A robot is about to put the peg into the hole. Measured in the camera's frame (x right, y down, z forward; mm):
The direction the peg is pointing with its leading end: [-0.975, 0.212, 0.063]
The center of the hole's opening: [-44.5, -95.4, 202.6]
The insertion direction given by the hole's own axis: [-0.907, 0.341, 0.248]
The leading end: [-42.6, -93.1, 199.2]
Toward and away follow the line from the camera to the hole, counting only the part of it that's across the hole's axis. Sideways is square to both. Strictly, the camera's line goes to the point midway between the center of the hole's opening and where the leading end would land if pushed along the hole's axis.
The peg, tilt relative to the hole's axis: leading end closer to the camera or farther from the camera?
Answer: closer
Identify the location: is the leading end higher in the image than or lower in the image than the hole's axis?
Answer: lower
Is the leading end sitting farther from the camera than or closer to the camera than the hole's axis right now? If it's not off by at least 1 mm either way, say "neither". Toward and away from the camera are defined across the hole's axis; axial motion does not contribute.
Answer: closer
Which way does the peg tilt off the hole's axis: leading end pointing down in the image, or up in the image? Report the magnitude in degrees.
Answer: 12.4° up
